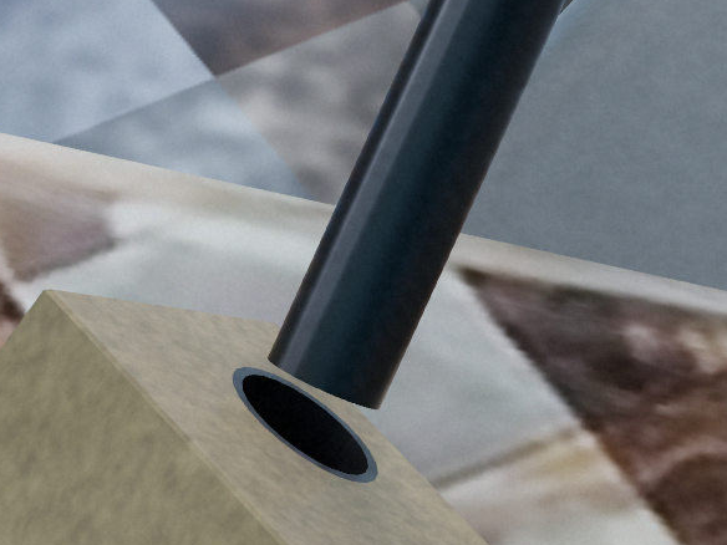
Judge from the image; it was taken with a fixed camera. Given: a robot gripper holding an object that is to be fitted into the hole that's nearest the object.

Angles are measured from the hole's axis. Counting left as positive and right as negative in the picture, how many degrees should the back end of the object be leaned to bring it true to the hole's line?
-12°
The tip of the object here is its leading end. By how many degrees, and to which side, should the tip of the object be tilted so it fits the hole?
12° to the left
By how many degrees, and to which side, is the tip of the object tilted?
12° to the right
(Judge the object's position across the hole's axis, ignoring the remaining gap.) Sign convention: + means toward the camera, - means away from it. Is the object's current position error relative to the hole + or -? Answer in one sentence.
The error is -.
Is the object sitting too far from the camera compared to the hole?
Yes
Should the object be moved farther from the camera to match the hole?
No
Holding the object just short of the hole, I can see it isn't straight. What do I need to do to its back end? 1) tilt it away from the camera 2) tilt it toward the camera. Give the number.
2
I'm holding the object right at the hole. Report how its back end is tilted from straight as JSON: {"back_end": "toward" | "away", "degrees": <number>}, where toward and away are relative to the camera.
{"back_end": "away", "degrees": 11}
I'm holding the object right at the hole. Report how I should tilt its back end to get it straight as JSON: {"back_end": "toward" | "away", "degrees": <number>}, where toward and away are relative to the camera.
{"back_end": "toward", "degrees": 11}
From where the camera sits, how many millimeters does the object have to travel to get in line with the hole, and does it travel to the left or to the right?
1.4 mm, to the right
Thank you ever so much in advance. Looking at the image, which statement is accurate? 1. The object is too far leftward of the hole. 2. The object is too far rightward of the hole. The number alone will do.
1
